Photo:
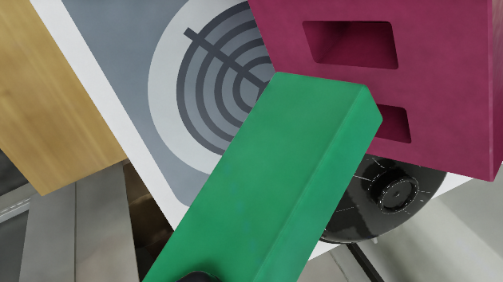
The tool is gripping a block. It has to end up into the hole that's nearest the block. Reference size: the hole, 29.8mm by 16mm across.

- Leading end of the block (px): [328, 92]
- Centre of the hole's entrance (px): [348, 44]
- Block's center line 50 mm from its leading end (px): [228, 263]
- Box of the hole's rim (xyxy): [300, 20, 399, 70]
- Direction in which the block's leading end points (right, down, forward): [0.51, -0.82, 0.26]
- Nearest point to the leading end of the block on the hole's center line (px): [306, 94]
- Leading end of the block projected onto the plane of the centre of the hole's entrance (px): [370, 40]

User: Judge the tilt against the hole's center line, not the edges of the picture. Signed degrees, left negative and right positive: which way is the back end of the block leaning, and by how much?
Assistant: +8°

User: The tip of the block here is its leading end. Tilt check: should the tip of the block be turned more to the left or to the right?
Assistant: right

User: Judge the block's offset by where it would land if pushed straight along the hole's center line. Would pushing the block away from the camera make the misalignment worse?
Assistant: No

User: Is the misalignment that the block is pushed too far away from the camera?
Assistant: No

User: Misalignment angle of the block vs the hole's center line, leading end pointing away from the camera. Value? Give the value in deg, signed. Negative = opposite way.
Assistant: -12

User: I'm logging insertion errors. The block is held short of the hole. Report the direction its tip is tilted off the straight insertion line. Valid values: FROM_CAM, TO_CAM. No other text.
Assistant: TO_CAM
